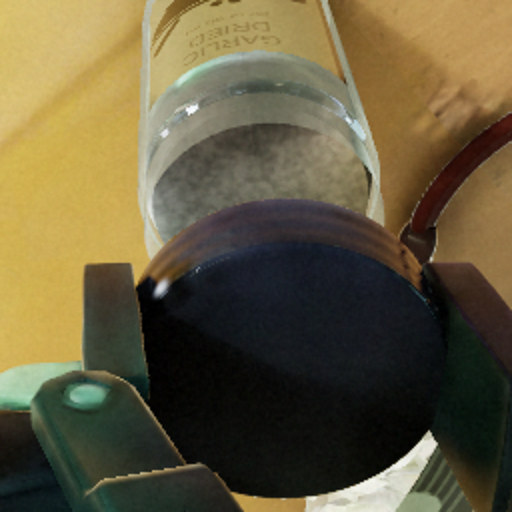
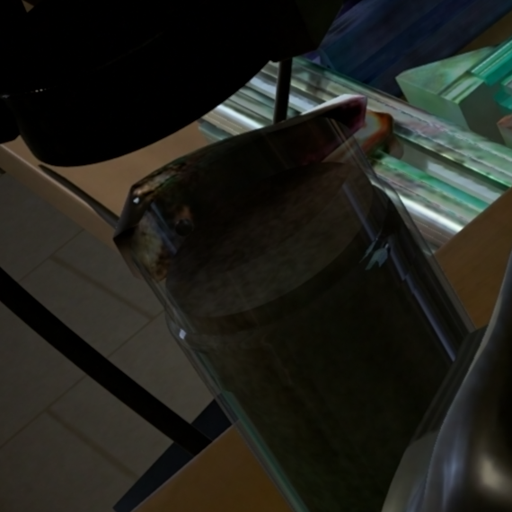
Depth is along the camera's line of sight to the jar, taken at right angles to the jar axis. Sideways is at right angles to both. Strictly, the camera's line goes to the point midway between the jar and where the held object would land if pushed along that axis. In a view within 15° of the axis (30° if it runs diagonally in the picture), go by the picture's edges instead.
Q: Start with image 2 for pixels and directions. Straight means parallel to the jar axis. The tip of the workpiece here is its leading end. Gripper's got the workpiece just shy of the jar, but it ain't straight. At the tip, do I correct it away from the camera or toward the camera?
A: Away
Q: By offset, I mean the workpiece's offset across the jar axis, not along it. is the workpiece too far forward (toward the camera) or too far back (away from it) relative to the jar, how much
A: too far forward, 1.9 mm
